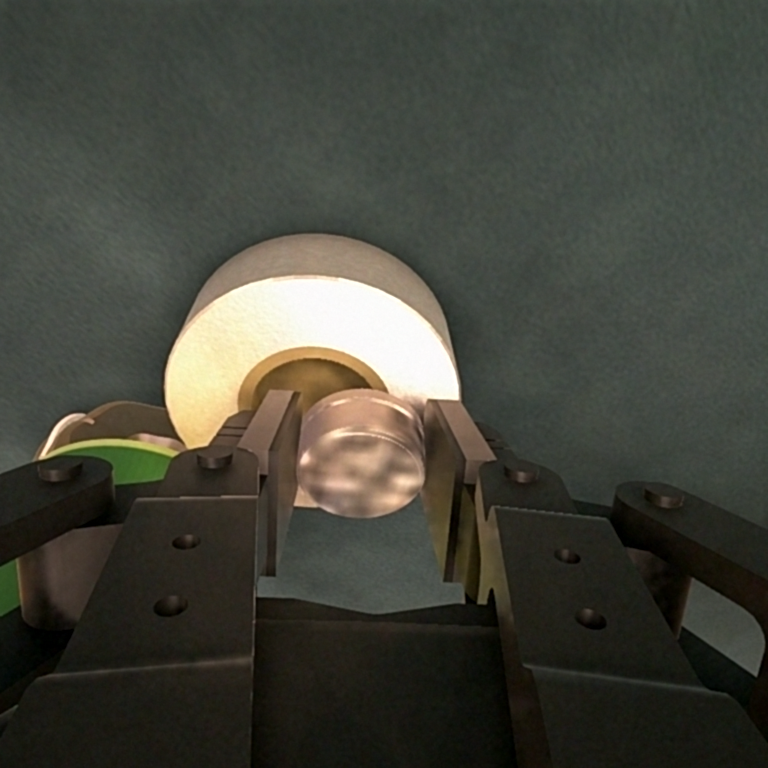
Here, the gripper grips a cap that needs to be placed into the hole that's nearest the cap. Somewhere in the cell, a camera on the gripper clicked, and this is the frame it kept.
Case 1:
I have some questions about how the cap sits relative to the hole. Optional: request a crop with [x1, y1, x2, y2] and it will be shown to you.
[170, 240, 530, 600]
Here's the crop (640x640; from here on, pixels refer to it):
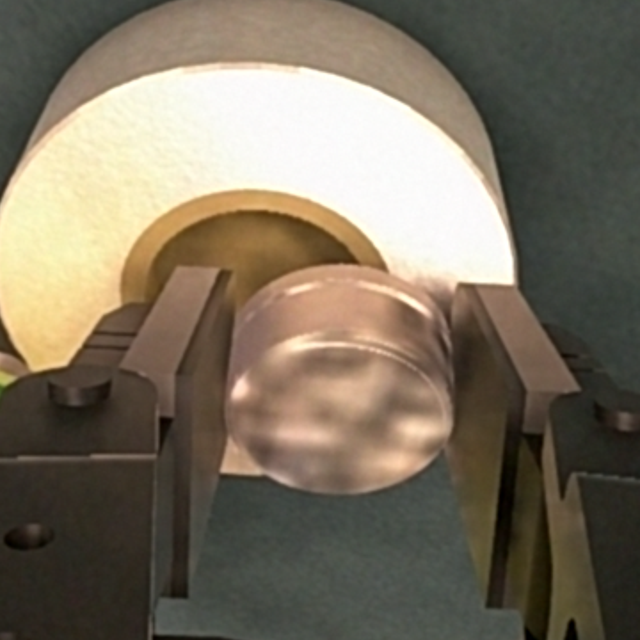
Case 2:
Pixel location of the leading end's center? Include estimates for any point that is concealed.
[340, 351]
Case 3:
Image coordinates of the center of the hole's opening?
[258, 302]
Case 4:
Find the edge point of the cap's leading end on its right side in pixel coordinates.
[450, 356]
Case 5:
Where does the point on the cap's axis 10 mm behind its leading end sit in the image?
[340, 408]
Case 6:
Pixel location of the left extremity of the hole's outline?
[144, 297]
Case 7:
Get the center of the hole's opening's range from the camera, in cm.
13.3 cm
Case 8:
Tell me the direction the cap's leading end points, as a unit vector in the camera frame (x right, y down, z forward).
[-0.02, -0.60, 0.80]
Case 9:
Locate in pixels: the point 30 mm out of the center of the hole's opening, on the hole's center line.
[239, 484]
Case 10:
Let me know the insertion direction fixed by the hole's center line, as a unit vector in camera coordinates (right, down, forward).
[-0.03, -0.60, 0.80]
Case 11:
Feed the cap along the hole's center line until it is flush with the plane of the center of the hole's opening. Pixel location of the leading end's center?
[340, 324]
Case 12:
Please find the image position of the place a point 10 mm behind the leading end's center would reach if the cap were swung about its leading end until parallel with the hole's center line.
[340, 407]
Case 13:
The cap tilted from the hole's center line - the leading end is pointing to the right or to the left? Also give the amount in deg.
0.4° right
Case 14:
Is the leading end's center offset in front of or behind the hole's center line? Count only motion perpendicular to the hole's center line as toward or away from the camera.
Behind
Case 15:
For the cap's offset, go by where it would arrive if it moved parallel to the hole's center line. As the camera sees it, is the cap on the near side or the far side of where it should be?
the far side
